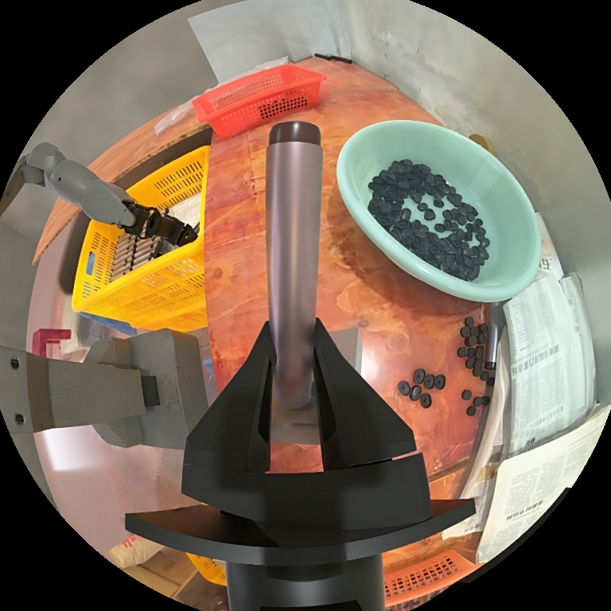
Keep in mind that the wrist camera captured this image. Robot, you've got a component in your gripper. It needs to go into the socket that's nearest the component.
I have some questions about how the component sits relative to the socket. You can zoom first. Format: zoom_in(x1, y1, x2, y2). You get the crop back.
zoom_in(200, 250, 400, 450)
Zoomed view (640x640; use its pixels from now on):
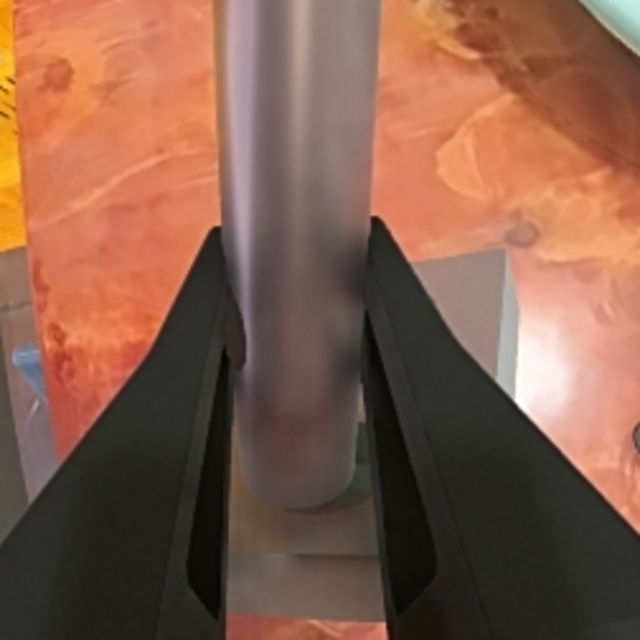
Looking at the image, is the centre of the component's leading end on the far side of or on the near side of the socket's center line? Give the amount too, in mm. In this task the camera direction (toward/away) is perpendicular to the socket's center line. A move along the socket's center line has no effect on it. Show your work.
Leading end at (297, 464), socket at (331, 462)
Gap along the axis ≈ 6.1 mm
Pushed straight in, it lands at (307, 484)
Its miss has a component of 11.7 px to the near side
Scale that way ≈ 3.1 px/mm
Offset = 11.7 / 3.1 = 3.8 mm
Answer: near side, 3.8 mm
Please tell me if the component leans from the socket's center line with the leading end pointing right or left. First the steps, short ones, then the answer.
Leading end at (297, 464)
50 mm back along its center line: (295, 255)
If it were straight, that would be at (203, 247)
The difference has a component of 81.1 px right
At about 6.17 px/mm, that's 81.1 / 6.17 = 13.1 mm
Its back end leans asin(13.1 / 50) = 15° that way, so its leading end points left
Answer: left
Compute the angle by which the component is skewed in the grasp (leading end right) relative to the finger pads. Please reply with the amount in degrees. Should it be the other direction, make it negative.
0
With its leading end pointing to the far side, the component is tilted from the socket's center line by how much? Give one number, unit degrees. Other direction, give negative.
13
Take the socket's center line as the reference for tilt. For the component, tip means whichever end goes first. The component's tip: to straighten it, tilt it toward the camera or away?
Toward, by 13°.
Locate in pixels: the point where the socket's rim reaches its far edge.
(316, 428)
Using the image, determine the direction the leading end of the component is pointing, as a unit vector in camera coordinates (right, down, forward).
[-0.03, 0.89, 0.45]
